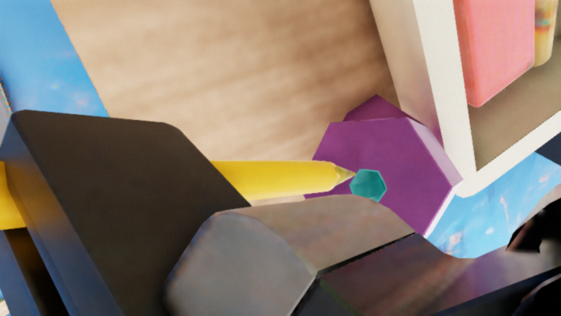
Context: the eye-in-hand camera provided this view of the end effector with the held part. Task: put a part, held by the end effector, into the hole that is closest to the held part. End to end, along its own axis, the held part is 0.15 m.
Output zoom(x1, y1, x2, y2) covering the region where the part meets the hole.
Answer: zoom(270, 120, 390, 240)
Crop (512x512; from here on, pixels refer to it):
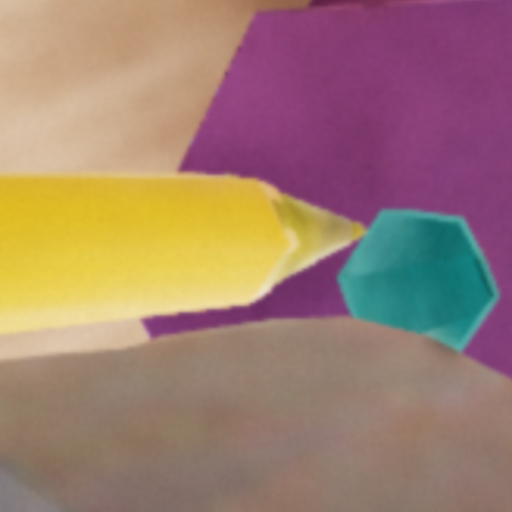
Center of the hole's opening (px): (416, 286)
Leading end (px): (364, 230)
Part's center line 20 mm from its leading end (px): (211, 238)
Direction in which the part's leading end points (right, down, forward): [0.60, 0.01, 0.80]
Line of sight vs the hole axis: 16.4°
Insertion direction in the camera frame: [0.48, 0.00, 0.88]
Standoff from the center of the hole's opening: 3 mm
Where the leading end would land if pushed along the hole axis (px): (376, 229)
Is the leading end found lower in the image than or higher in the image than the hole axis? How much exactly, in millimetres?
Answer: Higher, 4 mm
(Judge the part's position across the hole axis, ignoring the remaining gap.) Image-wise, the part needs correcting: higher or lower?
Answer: Lower
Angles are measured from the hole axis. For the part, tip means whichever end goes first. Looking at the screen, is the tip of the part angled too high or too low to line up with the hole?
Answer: Too low
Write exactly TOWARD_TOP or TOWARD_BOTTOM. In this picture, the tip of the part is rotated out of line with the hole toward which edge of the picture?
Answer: TOWARD_BOTTOM
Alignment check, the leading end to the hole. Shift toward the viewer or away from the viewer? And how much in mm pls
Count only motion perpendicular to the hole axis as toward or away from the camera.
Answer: Toward, 2 mm
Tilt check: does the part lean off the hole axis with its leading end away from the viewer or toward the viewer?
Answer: Toward
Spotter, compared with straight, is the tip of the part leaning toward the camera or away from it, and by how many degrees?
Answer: Toward the camera, 8.5°
